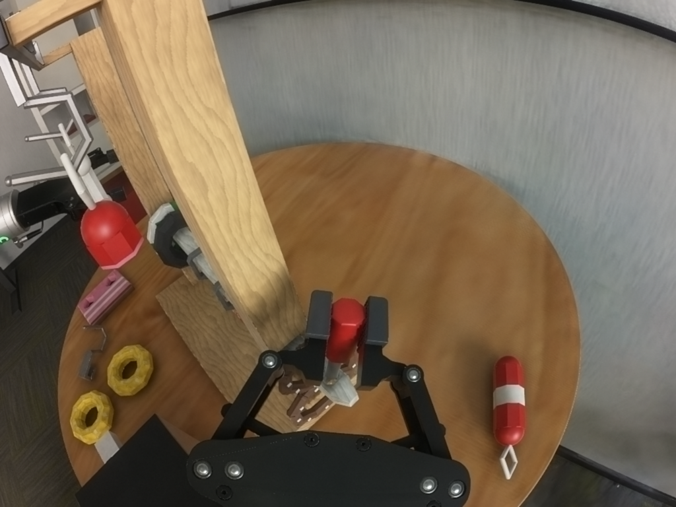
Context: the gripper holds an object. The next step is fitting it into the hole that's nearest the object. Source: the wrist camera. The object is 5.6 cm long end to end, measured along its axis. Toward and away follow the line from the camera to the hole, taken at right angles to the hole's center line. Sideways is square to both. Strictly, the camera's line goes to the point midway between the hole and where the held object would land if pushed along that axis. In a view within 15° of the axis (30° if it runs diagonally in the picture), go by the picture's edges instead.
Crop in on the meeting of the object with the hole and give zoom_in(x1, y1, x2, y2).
zoom_in(280, 330, 380, 430)
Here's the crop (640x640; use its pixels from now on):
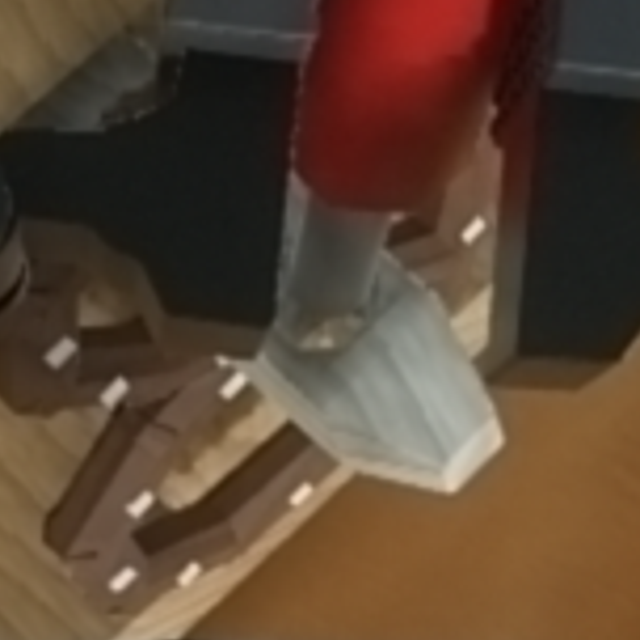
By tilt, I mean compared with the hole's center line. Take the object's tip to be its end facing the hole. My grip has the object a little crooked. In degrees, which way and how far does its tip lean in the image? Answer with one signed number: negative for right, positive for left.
16°
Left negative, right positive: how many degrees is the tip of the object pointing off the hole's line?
-16°
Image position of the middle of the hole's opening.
(318, 299)
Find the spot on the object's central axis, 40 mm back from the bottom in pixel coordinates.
(398, 26)
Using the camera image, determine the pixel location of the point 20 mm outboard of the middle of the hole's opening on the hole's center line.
(271, 181)
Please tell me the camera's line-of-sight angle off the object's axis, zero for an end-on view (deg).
27°
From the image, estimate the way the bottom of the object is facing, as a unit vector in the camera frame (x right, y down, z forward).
[-0.14, 0.72, 0.68]
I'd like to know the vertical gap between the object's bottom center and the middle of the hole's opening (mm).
1.3 mm
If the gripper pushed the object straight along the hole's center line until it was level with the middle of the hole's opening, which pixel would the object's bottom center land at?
(324, 311)
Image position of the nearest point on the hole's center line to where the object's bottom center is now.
(315, 292)
